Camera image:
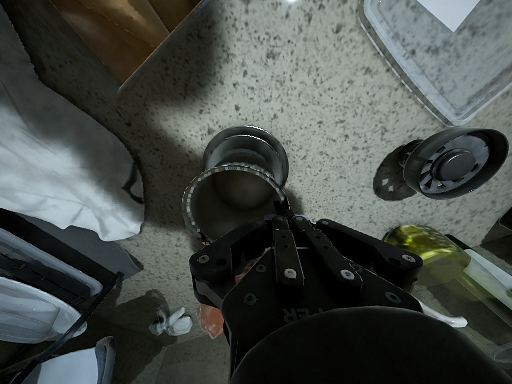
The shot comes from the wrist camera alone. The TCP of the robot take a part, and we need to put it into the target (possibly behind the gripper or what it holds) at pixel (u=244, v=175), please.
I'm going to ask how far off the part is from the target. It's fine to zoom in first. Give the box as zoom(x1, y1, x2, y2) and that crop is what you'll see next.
zoom(180, 110, 310, 240)
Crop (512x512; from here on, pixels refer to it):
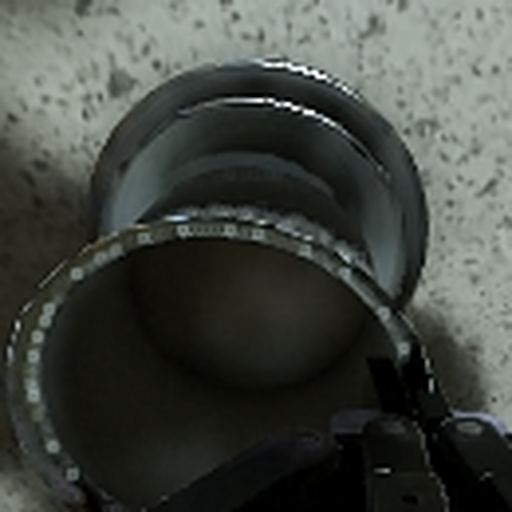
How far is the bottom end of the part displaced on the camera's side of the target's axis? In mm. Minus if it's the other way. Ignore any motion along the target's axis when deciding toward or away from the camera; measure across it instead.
-9
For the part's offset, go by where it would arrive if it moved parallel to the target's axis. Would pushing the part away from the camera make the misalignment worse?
Yes
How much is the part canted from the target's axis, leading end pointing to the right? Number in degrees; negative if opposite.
1
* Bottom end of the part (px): (250,288)
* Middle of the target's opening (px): (253,258)
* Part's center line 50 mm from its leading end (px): (234,358)
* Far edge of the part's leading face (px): (232,388)
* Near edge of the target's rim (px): (280,108)
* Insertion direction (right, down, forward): [0.00, -0.47, 0.88]
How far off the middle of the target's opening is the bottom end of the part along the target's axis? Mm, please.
Can't tell exactly from this far: probably 0 to 13 mm. A closer look would settle it.
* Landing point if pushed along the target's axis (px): (251,281)
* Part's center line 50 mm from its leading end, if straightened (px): (237,360)
